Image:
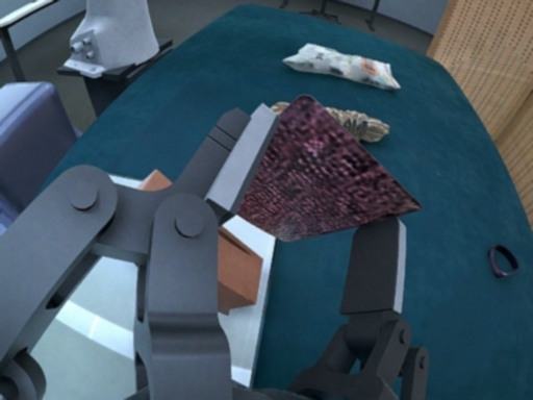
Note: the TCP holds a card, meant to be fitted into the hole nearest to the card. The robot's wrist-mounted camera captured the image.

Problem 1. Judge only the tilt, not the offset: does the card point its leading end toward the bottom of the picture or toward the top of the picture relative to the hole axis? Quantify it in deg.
up, 1 degree
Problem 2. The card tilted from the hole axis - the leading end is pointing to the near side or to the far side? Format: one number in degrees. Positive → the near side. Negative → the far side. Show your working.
If it were straight, the card would be seen about 54° from end-on
It's seen about 28° from end-on
Its tail end leans 54 - 28 = 26° to the near side, so its leading end points to the far side
Answer: -26
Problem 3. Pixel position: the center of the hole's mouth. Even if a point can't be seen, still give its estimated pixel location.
[218, 231]
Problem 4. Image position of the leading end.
[246, 218]
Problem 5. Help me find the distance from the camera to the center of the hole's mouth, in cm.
15.6 cm
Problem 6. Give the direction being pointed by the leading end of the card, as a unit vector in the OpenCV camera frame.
[-0.49, 0.25, 0.83]
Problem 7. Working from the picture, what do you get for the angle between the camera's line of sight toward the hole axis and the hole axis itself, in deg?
48 degrees
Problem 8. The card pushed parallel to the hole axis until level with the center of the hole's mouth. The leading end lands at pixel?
[220, 230]
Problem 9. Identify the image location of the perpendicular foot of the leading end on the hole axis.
[244, 219]
